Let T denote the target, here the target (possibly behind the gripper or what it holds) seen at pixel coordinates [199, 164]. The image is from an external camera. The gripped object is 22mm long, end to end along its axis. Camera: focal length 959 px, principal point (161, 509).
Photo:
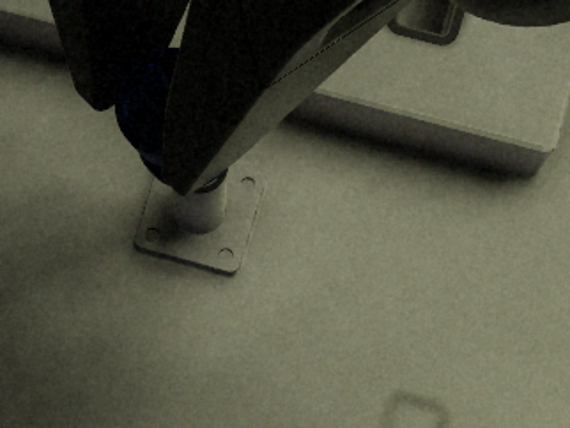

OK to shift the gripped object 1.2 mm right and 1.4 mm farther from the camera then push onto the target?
Not yet. That move goes the wrong way. Swing the gripped object's rear end 12 deg right and 10 deg farther from the camera, pivoting on its leading end. Shift the gripped object 1.2 mm right and 1.4 mm closer to the camera. Then push it straight on.
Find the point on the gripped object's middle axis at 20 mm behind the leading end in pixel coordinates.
(153, 84)
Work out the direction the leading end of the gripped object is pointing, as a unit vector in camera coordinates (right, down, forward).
[0.25, -0.05, 0.97]
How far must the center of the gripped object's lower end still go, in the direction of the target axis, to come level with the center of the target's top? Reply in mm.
5.2 mm
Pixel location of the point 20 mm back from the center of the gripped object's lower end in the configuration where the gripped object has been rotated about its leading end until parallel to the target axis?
(188, 54)
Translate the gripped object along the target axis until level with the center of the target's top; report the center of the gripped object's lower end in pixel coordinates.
(191, 155)
